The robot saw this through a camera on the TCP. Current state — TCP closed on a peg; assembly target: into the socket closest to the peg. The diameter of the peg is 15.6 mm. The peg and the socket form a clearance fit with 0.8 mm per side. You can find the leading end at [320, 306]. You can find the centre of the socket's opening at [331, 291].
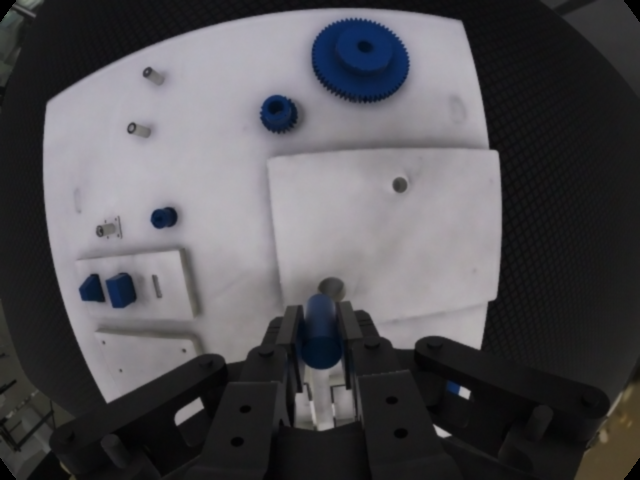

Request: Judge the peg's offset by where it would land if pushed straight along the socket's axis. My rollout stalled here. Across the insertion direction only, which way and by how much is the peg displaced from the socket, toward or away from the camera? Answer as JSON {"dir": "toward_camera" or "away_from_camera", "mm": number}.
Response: {"dir": "away_from_camera", "mm": 2.8}

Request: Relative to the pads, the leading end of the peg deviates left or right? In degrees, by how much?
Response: 0 deg

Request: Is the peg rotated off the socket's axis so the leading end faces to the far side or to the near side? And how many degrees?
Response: 2 deg to the far side

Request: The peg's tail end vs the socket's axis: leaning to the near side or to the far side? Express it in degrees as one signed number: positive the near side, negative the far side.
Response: 2

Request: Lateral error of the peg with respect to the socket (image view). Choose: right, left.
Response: Left

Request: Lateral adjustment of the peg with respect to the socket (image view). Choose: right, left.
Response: Right

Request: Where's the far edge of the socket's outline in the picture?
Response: [333, 304]

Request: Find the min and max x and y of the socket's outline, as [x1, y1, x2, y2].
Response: [317, 277, 346, 304]

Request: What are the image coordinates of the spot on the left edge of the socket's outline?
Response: [317, 292]

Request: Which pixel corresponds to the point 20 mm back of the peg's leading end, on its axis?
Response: [320, 322]

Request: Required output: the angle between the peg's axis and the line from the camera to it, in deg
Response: 22

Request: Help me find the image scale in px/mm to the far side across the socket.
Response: 1.6

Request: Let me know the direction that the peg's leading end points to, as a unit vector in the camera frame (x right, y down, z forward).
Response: [-0.01, -0.14, 0.99]

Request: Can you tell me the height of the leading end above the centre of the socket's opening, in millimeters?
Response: 14.7

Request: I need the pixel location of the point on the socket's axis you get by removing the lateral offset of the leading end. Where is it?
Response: [333, 300]

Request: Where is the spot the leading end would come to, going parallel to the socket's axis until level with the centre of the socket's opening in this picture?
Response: [319, 296]

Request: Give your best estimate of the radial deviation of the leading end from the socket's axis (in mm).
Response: 8.0
